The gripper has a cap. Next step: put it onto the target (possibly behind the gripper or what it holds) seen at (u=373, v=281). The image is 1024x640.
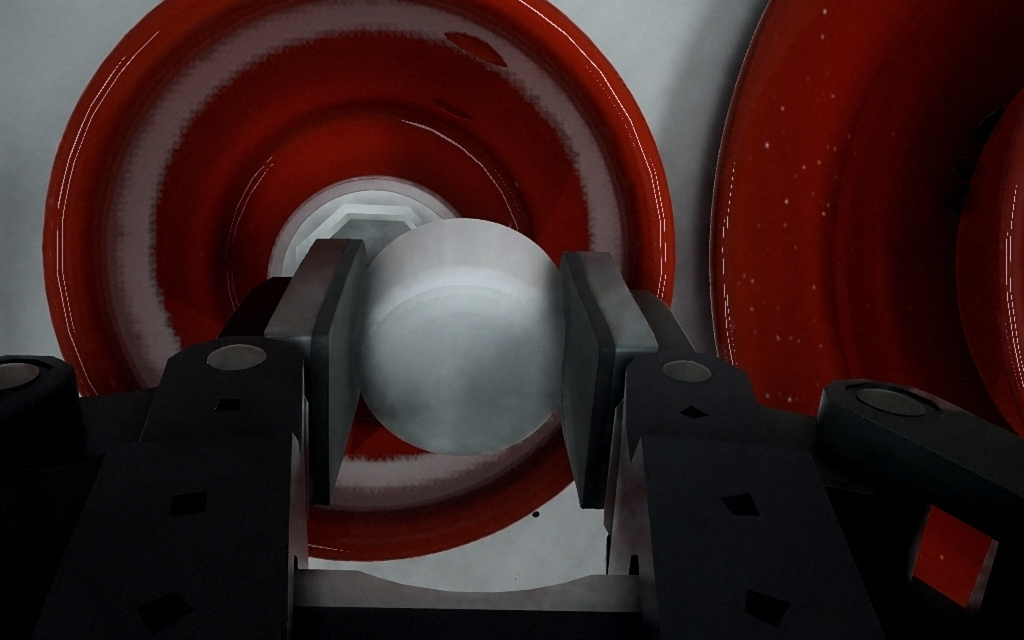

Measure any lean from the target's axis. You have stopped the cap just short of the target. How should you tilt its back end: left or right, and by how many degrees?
Right, 5°
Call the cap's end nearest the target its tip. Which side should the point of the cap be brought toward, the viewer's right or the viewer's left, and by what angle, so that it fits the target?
The viewer's left, 5°
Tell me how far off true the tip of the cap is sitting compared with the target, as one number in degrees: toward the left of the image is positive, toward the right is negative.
-5°
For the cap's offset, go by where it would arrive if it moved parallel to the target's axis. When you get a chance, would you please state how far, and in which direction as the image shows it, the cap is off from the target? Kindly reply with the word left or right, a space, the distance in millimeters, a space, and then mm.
right 13.4 mm
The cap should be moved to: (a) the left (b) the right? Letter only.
a
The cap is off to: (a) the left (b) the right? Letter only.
b
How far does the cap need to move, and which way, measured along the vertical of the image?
5.6 mm toward the top
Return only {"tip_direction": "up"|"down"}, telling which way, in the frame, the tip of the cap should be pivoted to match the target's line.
{"tip_direction": "down"}
